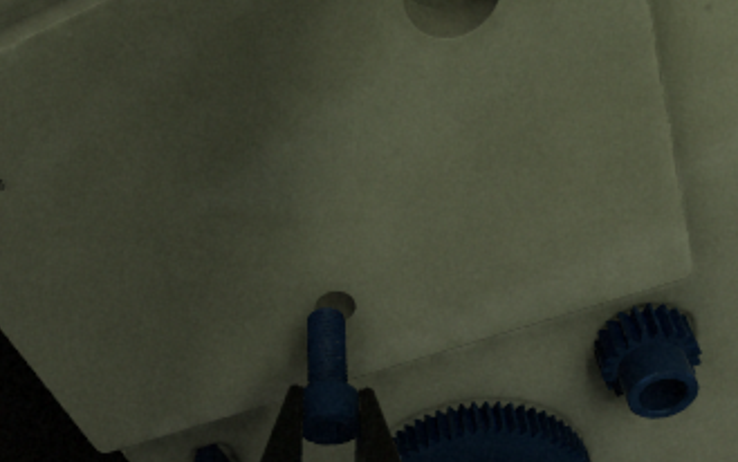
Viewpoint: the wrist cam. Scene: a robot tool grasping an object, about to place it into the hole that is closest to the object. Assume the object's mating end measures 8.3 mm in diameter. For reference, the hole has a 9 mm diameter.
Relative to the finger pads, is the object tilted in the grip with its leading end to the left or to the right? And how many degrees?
left, 3°
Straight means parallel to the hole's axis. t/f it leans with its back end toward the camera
false
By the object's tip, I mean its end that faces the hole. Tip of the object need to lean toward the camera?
No
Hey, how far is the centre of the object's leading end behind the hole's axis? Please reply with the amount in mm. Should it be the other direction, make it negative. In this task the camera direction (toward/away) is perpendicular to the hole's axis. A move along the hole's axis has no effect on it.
-5
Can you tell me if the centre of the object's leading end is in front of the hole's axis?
yes
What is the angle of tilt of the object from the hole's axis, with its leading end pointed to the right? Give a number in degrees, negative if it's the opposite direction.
1
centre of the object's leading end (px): (326, 319)
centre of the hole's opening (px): (335, 307)
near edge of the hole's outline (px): (334, 292)
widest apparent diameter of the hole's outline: 40 px
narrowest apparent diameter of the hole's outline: 31 px
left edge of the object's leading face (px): (306, 320)
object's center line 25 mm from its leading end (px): (329, 417)
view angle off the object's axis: 53°
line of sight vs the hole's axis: 39°
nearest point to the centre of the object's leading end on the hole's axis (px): (337, 336)
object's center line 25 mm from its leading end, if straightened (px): (330, 399)
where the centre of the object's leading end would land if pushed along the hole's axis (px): (324, 290)
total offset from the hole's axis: 6 mm
